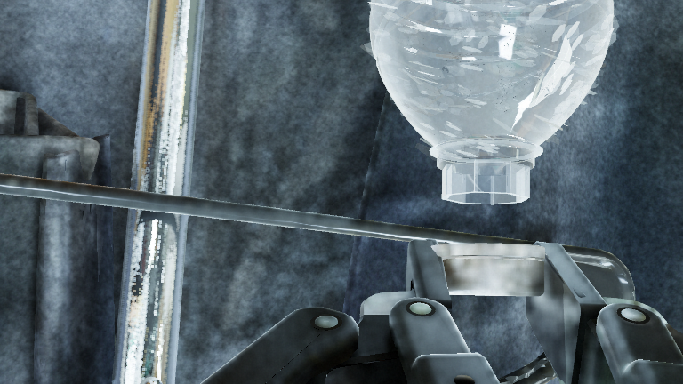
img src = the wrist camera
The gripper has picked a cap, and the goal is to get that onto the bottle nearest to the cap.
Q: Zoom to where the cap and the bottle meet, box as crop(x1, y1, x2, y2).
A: crop(400, 150, 560, 310)
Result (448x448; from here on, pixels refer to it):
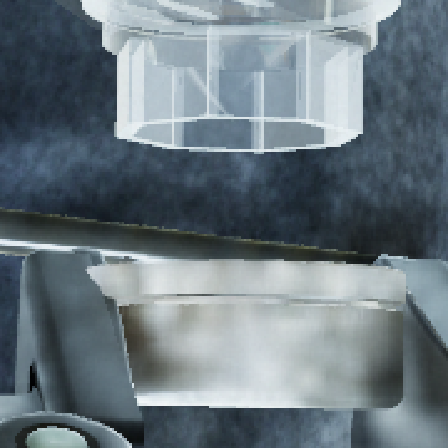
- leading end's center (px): (239, 271)
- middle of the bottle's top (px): (236, 135)
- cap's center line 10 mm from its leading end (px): (241, 384)
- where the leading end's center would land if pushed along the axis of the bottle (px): (241, 124)
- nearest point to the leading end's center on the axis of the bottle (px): (234, 277)
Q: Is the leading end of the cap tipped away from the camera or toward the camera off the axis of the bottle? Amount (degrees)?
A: 0 degrees
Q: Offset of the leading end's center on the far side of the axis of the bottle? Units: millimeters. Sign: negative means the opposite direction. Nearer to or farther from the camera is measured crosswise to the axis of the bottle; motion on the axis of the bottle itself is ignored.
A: -7
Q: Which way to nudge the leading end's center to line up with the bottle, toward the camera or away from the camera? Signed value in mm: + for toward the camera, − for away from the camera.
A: -7
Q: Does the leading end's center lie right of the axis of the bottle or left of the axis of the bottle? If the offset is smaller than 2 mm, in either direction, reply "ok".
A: ok
